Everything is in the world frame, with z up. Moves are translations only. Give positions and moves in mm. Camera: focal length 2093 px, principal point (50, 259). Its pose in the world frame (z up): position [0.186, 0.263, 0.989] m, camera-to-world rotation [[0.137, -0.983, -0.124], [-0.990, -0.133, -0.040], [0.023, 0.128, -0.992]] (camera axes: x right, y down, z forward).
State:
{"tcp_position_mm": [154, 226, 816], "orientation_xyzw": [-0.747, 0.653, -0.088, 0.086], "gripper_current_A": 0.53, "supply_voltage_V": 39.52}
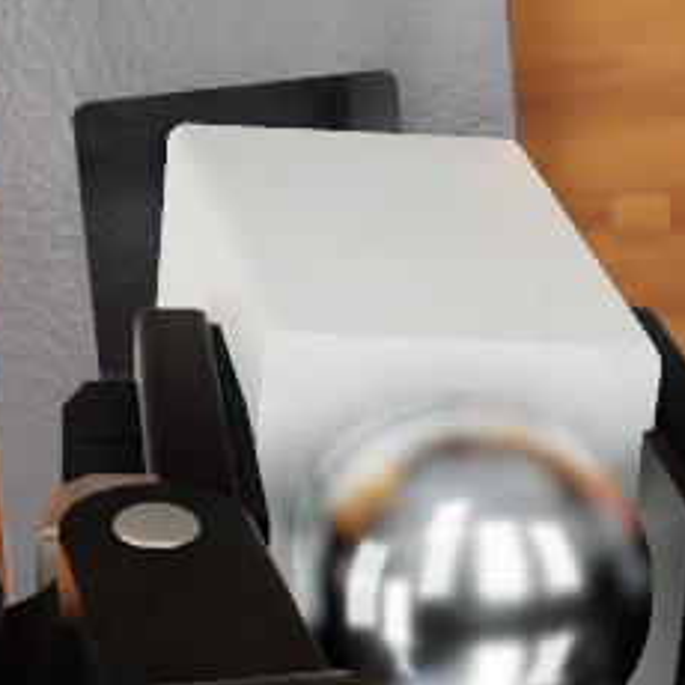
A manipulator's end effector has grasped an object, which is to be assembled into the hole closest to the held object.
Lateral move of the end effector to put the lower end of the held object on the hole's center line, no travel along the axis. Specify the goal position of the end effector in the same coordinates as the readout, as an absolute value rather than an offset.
[156, 232, 816]
